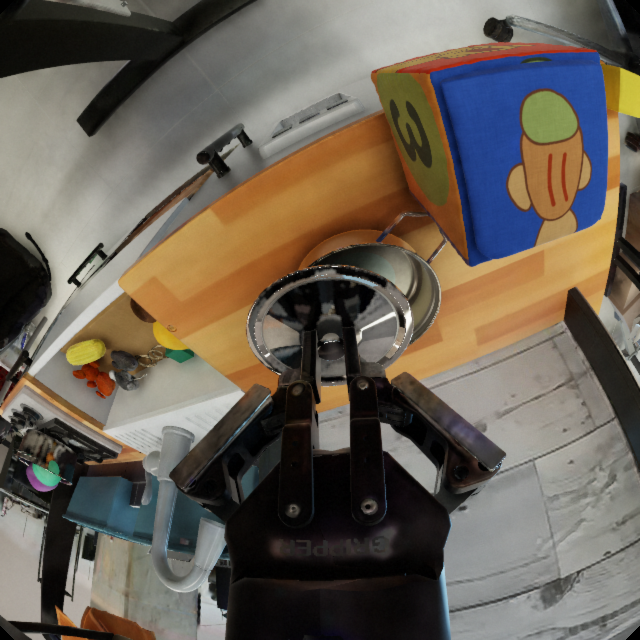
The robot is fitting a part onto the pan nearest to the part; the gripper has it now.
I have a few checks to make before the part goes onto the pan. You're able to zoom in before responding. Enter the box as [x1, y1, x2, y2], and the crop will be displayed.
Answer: [120, 140, 500, 520]
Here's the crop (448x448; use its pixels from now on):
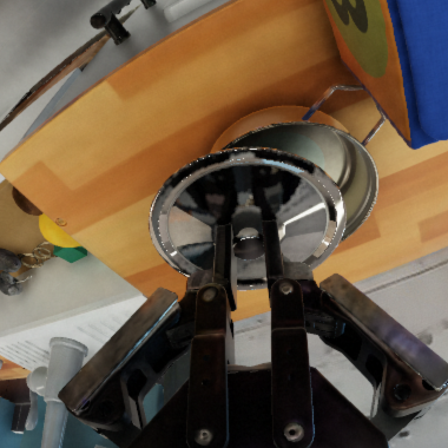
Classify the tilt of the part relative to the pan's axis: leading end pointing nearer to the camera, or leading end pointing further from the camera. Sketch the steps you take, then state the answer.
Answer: Leading end at (248, 228)
10 mm back along its center line: (249, 243)
If it were straight, that would be at (249, 244)
The difference has a component of 0.4 px nearer to the camera
At about 1.35 px/mm, that's 0.4 / 1.35 = 0.3 mm
Its back end leans asin(0.3 / 10) = 2° that way, so its leading end points further from the camera
So: further
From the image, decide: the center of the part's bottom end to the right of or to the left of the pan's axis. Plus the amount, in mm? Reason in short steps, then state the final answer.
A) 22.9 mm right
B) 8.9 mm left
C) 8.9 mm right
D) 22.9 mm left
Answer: Leading end at (248, 228), pan at (289, 203)
Gap along the axis ≈ 15.0 mm
Pushed straight on, it lands at (246, 208)
Its miss has a component of 43.3 px to the left
Scale that way ≈ 1.89 px/mm
Offset = 43.3 / 1.89 = 22.9 mm
So: D
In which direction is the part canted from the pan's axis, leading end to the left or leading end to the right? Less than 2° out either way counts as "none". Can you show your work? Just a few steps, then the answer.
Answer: Leading end at (248, 228)
10 mm back along its center line: (249, 243)
If it were straight, that would be at (249, 244)
The difference has a component of 0.2 px to the left
At about 2.08 px/mm, that's 0.2 / 2.08 = 0.1 mm
Its back end leans asin(0.1 / 10) = 1° that way, so its leading end points to the right
So: none
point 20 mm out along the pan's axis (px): (295, 231)
